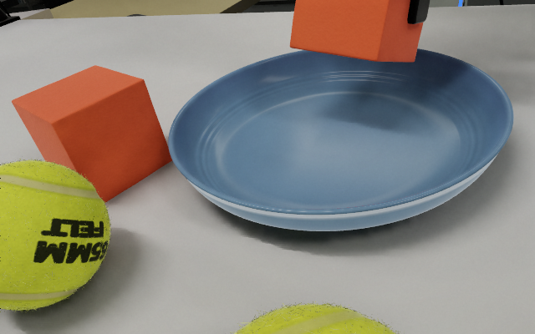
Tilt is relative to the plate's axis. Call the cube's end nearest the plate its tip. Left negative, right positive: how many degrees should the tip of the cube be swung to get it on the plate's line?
13.2°

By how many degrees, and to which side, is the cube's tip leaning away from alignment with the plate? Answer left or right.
13.2 degrees, left

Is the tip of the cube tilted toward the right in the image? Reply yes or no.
no

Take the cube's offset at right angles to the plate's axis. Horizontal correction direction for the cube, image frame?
left

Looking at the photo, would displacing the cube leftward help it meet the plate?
Yes

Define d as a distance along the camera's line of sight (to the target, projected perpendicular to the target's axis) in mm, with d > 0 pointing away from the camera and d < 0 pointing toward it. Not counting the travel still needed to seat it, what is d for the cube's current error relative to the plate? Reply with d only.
30

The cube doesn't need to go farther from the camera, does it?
No, it doesn't.

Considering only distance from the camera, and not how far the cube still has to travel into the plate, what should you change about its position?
Move it closer to the camera

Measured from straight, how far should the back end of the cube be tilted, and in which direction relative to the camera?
18.3°, toward the camera
